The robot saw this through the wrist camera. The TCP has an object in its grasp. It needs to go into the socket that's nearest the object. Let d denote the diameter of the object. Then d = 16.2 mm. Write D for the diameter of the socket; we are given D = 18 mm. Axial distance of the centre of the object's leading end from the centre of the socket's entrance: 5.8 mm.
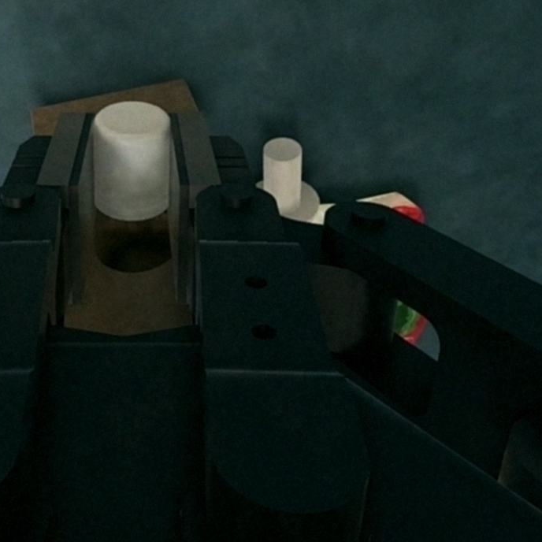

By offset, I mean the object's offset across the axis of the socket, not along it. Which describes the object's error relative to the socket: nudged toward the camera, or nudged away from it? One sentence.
It's nudged away from the camera.
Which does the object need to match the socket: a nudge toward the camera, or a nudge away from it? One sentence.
It needs a nudge toward the camera.
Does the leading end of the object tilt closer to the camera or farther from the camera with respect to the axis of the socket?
closer
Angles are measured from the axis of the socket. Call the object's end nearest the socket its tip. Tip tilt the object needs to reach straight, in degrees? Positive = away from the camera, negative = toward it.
+5°
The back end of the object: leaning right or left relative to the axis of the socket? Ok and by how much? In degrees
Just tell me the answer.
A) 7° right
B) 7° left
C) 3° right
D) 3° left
A
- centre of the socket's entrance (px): (136, 239)
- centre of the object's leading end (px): (132, 196)
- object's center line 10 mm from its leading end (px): (132, 155)
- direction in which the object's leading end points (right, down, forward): [-0.02, 0.83, 0.55]
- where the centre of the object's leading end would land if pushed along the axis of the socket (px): (135, 216)
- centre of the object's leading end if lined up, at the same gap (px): (133, 218)
